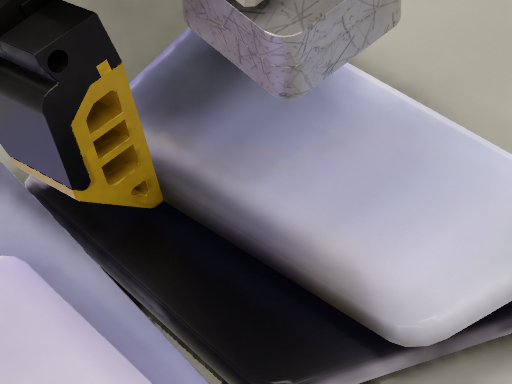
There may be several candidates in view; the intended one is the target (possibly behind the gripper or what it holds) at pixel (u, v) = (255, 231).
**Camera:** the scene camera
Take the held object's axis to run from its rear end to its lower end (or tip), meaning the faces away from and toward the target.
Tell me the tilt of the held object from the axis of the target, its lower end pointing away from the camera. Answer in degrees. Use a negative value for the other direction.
4
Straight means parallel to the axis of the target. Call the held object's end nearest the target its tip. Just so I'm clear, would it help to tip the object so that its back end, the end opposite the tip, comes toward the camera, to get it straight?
No
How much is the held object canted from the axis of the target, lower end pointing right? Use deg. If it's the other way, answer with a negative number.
9
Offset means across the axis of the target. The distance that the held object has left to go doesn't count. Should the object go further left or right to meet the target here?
left
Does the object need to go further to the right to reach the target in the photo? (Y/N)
N
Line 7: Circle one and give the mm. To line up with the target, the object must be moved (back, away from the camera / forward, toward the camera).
Forward, toward the camera, 5.9 mm
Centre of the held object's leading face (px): [307, 177]
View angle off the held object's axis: 52°
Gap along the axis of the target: 11.8 mm
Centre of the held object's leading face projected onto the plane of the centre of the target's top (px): [311, 211]
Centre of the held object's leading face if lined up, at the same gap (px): [250, 197]
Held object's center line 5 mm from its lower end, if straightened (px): [305, 162]
